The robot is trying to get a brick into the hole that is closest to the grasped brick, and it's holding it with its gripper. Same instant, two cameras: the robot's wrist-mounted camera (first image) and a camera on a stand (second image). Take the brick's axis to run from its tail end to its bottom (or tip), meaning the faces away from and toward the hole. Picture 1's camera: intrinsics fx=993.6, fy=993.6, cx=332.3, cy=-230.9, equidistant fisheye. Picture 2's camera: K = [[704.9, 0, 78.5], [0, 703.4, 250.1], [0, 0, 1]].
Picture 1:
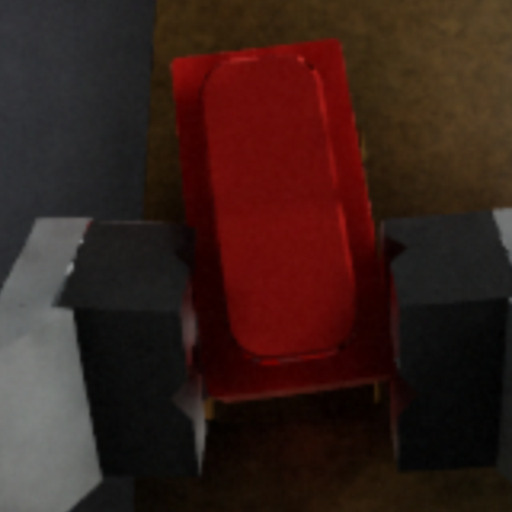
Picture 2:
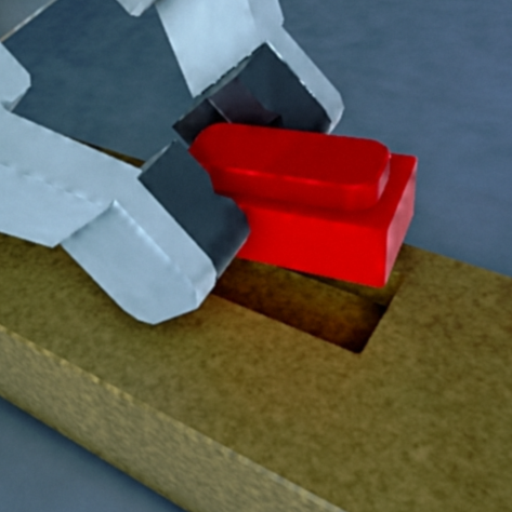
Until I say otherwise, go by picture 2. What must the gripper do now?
Swing the brick's tail end 4 deg right, pivoting on its bottom. Roll it 7 deg clockwise, as seen from its tail end. Move the brick 0.7 mm left. Then guide it straight in.
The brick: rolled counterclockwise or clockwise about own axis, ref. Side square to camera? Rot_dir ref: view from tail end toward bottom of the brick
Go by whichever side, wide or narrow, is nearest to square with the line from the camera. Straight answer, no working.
clockwise
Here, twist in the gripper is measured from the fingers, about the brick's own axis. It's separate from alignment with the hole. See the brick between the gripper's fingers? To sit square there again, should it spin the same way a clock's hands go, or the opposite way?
It should spin the same way as a clock's hands, by 6°.
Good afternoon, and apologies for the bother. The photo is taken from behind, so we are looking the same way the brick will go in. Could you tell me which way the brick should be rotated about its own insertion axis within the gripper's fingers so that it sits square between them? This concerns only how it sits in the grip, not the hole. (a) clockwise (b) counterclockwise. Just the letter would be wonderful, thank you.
a
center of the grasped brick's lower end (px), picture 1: (282, 233)
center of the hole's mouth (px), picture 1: (287, 268)
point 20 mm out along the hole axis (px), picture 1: (275, 215)
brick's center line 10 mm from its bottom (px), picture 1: (277, 211)
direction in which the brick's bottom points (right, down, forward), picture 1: [0.00, 0.62, 0.79]
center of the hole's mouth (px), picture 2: (280, 274)
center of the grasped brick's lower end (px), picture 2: (287, 227)
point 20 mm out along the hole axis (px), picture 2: (283, 178)
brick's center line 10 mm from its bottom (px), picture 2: (283, 175)
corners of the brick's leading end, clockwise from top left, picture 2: (211, 179), (414, 212), (383, 289), (169, 242)
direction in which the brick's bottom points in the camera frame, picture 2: [0.24, 0.72, 0.65]
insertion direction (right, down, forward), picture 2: [0.17, 0.71, 0.69]
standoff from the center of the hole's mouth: 10.9 mm
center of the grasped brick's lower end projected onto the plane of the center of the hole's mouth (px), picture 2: (285, 277)
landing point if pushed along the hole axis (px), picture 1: (288, 260)
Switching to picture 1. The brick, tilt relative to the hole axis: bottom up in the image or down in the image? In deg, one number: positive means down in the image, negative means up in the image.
-4
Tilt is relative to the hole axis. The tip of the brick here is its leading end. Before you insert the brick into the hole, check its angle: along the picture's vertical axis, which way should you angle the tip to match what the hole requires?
Down
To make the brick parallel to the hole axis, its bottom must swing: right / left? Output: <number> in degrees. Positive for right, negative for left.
1
